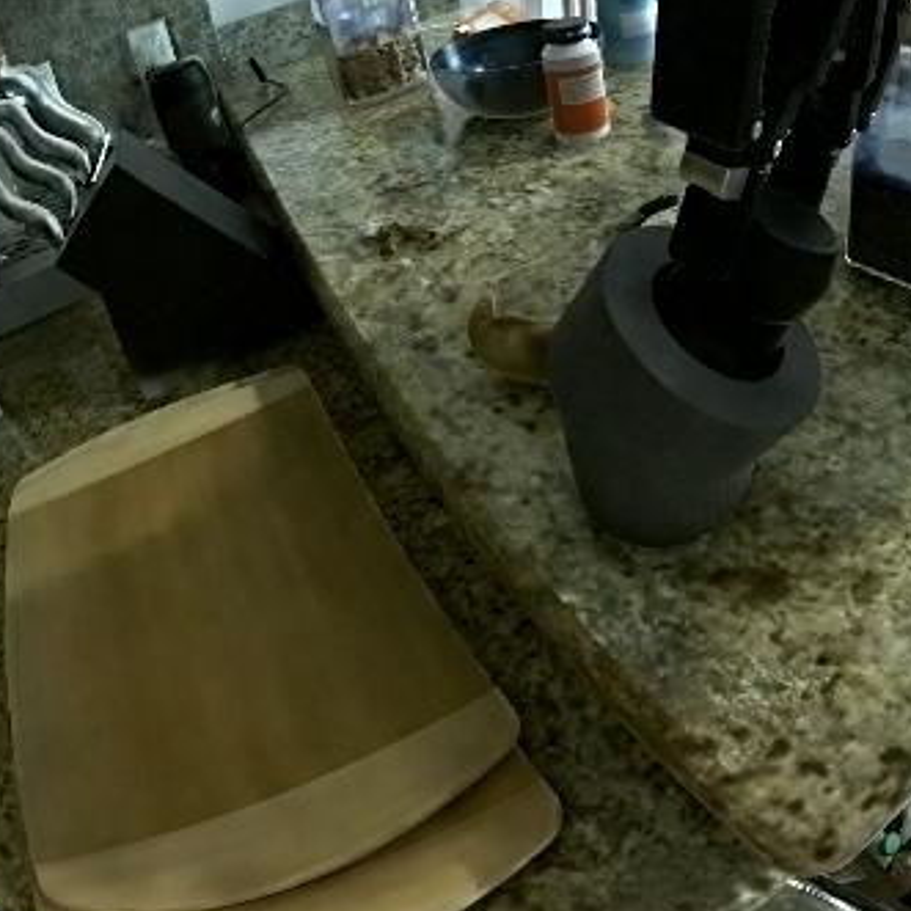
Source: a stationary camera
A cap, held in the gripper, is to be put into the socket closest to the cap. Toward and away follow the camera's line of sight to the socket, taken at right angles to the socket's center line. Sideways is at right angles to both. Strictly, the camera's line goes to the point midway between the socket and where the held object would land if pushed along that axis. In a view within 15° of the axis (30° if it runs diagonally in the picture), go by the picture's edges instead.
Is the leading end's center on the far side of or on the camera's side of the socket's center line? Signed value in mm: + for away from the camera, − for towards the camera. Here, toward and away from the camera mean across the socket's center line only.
3

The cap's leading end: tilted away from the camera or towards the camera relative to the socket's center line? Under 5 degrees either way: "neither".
neither

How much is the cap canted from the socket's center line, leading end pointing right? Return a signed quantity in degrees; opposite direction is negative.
6

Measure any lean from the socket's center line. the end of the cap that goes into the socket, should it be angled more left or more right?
left

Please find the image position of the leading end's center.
(727, 307)

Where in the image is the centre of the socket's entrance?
(720, 317)

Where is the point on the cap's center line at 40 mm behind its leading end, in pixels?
(783, 218)

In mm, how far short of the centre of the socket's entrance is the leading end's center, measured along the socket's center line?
4 mm

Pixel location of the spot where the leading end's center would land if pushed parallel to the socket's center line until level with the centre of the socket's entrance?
(721, 313)

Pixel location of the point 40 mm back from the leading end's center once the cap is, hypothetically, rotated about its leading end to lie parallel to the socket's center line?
(793, 227)

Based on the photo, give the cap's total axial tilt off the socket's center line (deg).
7 degrees
